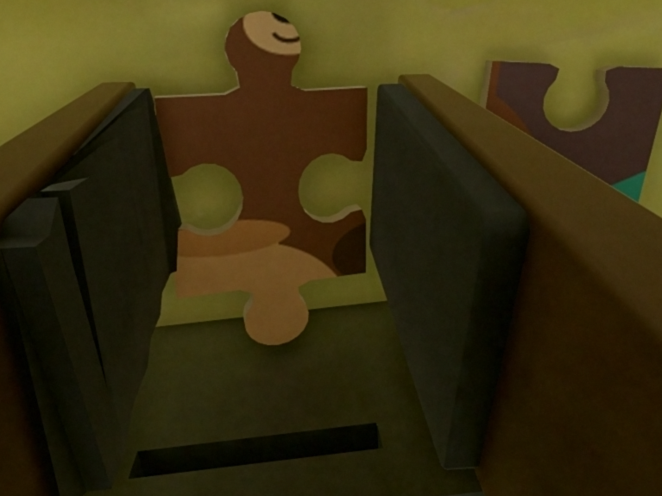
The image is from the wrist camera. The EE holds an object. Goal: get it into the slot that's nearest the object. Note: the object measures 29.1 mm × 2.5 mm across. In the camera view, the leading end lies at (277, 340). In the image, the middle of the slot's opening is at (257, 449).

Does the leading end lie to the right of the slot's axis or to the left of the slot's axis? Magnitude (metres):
right, 0.0049 m

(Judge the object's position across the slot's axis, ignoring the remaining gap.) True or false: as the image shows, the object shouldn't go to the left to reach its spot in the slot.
False

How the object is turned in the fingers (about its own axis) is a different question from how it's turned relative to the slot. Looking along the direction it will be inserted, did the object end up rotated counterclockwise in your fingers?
Yes

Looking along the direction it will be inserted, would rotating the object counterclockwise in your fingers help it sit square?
No

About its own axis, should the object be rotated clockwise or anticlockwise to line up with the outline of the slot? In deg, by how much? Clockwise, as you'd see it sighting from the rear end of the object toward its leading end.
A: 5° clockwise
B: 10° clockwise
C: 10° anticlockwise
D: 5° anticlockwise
B

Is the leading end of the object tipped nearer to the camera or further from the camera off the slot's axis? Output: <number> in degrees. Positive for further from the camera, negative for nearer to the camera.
-1

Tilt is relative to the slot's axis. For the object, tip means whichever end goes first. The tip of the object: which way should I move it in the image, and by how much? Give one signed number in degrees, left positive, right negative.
-4°

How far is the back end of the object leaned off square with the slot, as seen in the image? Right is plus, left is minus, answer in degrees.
4°

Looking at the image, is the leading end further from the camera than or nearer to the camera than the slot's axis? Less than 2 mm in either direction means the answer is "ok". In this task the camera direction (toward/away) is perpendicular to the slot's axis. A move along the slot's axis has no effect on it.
further

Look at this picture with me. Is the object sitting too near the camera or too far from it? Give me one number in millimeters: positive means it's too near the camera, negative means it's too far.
-18.8 mm
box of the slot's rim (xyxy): [127, 422, 383, 479]
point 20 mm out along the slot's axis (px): (234, 308)
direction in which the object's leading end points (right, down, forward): [0.03, 0.96, 0.27]
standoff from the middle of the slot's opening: 0.0017 m
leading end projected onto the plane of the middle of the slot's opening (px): (278, 348)
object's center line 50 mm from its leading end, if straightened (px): (233, 12)
